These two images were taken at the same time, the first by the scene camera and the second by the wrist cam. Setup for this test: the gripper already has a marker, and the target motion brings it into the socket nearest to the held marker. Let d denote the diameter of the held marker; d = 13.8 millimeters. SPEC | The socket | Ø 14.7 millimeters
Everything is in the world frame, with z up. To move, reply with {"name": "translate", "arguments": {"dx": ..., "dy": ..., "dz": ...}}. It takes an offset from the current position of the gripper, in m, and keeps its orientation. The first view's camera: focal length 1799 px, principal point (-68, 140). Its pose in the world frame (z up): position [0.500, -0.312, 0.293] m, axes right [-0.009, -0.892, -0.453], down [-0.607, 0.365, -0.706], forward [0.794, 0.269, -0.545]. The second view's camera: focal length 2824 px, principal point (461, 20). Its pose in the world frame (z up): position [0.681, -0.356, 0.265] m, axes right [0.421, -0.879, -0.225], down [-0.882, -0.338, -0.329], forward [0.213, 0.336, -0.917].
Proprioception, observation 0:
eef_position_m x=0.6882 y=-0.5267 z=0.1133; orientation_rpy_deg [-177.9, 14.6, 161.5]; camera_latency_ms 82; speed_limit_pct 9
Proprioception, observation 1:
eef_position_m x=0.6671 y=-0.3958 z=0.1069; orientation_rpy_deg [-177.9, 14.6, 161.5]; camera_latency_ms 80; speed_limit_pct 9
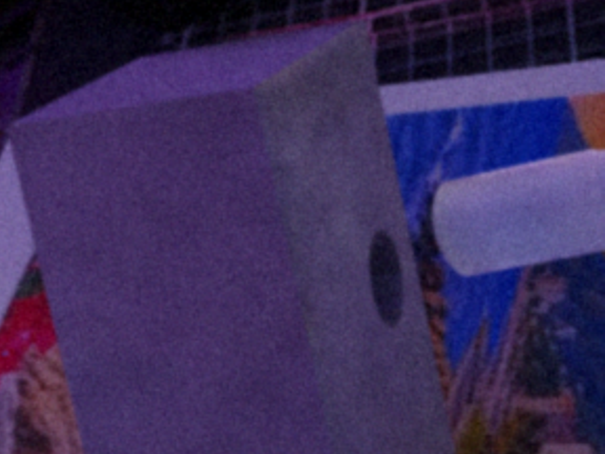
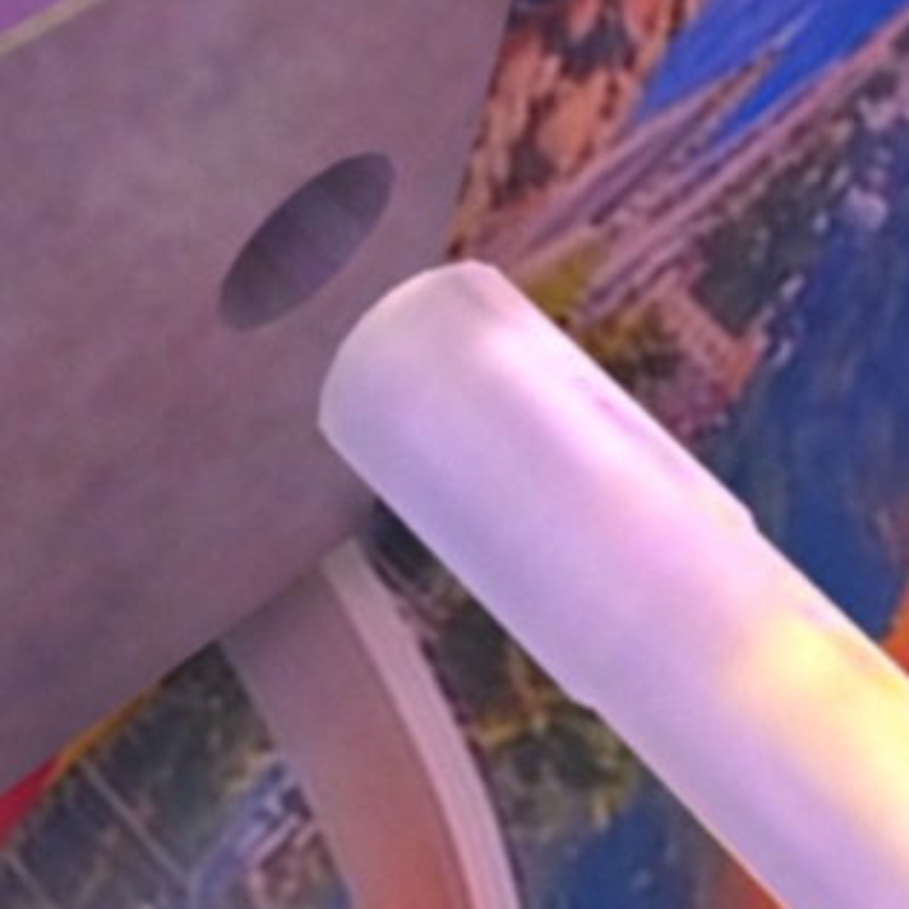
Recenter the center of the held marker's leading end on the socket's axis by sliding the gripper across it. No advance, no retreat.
{"name": "translate", "arguments": {"dx": 0.0002, "dy": -0.0001, "dz": -0.0090}}
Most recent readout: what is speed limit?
9%
